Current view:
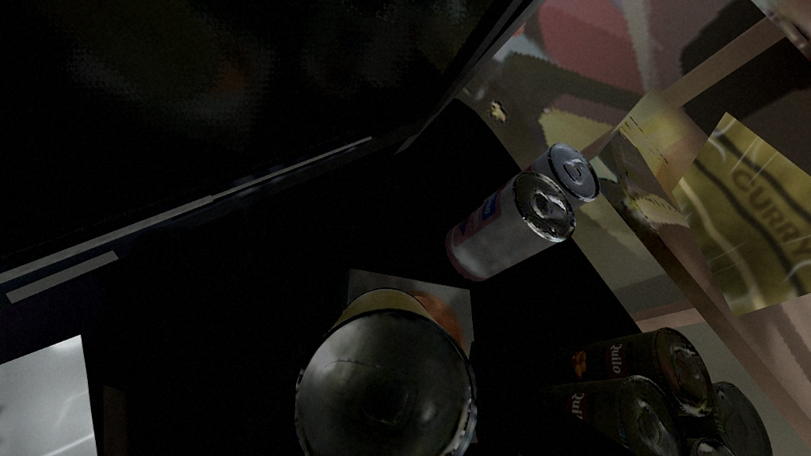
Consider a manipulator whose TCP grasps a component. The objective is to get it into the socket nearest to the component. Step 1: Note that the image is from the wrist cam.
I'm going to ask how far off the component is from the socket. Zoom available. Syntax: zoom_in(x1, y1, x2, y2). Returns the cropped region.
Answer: zoom_in(250, 66, 640, 456)
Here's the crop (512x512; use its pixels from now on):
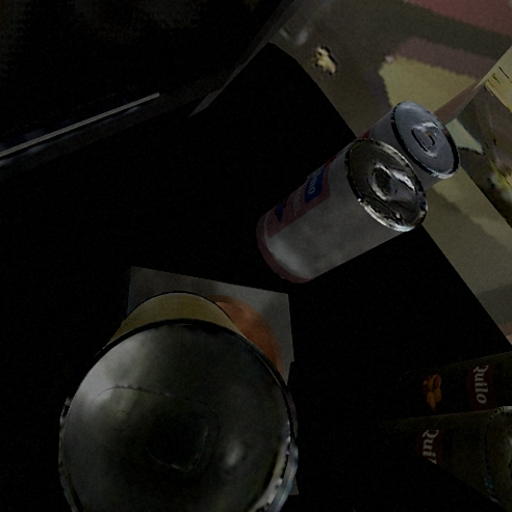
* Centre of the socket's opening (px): (227, 360)
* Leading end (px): (177, 356)
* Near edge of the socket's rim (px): (177, 382)
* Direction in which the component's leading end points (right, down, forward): [-0.06, 0.10, 0.99]
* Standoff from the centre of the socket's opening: 19.9 mm
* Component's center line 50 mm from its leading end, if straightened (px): (239, 326)
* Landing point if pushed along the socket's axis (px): (159, 364)
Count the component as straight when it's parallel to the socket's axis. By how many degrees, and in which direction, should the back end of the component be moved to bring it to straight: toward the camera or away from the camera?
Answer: 29.6°, away from the camera
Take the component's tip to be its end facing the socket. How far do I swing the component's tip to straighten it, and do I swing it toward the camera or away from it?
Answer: 29.6°, toward the camera
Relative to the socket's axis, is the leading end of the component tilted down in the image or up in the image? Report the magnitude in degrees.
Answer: Up, 12.7 deg
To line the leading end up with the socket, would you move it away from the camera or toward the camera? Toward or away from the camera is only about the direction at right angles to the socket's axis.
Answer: Away
